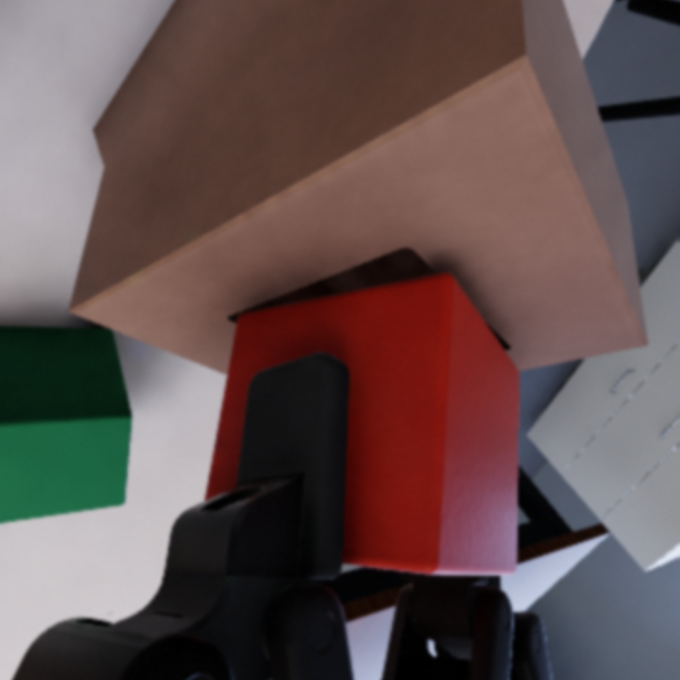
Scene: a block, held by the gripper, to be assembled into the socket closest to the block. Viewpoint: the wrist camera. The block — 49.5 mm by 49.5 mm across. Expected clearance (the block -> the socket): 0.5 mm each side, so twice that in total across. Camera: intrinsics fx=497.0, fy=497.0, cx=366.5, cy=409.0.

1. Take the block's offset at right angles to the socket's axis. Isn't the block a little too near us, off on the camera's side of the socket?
Yes
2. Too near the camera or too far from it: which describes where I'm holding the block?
Too near the camera.
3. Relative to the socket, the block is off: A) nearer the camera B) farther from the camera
A
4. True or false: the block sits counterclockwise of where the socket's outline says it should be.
False.
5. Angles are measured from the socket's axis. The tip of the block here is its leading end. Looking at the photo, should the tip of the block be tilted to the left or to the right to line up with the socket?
To the left.
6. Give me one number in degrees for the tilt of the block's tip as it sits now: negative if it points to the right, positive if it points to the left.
-3.3°
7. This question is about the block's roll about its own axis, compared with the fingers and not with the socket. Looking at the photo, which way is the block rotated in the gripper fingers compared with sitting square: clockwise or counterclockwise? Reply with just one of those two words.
clockwise
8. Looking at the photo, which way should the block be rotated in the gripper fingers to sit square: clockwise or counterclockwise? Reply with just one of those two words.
counterclockwise
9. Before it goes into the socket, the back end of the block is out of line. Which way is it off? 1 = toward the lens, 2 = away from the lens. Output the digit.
2
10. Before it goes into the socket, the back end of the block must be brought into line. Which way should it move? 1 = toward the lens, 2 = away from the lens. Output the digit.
1
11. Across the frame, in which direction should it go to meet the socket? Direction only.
left
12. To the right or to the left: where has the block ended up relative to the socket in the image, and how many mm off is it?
To the right, 3 mm
